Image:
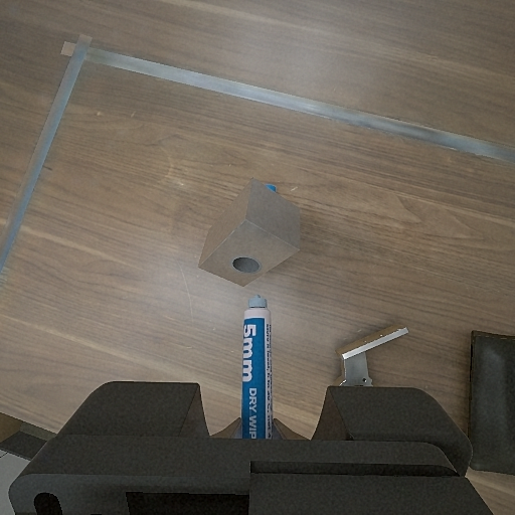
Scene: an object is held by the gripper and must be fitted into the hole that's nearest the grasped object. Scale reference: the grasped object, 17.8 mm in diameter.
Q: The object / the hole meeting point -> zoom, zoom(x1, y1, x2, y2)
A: zoom(160, 220, 370, 430)
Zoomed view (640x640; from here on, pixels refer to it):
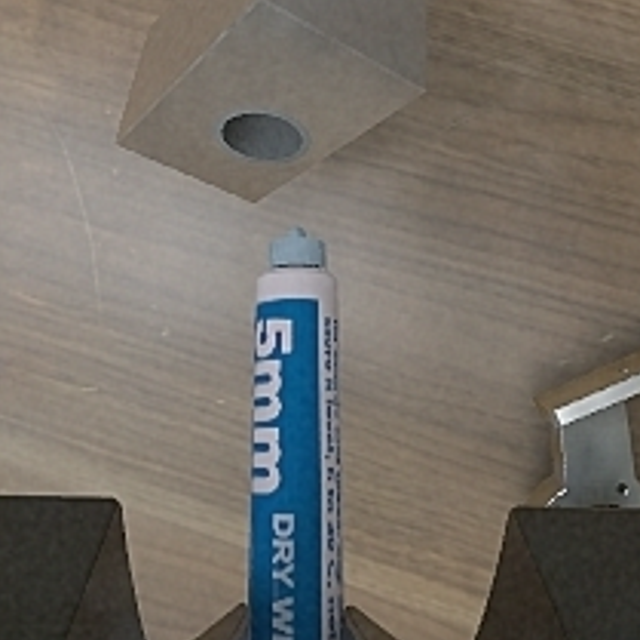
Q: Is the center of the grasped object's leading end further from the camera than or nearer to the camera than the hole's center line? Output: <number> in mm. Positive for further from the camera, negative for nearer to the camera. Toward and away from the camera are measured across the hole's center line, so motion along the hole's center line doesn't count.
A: -13.1
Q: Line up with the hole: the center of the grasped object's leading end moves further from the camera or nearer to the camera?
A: further
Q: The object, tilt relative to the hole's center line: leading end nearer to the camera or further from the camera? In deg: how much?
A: 10.0° nearer
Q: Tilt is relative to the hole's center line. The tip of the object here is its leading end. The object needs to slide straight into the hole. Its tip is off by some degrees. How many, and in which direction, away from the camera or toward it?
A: 10.0 degrees, toward the camera.
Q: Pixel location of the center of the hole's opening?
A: (261, 137)
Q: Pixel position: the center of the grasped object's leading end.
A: (297, 226)
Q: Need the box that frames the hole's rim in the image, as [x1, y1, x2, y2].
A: [221, 113, 302, 159]
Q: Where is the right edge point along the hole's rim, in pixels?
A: (302, 143)
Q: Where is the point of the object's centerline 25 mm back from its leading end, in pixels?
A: (297, 341)
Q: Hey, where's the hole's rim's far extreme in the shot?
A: (259, 159)
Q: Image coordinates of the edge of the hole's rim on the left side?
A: (221, 131)
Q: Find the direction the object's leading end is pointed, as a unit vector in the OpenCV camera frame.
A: [0.00, -0.90, 0.43]
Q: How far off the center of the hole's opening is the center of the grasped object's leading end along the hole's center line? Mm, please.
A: 31.1 mm
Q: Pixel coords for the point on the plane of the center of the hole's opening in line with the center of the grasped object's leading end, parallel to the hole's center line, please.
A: (310, 114)
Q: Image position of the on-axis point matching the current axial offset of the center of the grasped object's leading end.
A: (244, 244)
